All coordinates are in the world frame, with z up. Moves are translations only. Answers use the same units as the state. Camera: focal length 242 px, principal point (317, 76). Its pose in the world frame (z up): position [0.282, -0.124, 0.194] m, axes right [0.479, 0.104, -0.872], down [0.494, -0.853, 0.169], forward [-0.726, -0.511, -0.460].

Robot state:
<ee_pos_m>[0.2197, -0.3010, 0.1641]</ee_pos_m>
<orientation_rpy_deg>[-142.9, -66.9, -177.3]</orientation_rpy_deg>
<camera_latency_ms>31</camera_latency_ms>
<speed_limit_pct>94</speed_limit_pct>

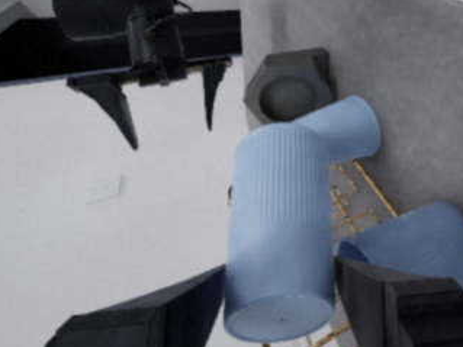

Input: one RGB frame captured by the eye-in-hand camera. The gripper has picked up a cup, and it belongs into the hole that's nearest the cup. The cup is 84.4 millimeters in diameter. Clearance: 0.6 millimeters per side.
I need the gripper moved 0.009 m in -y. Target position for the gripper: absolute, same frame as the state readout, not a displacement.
[0.2197, -0.3100, 0.1641]
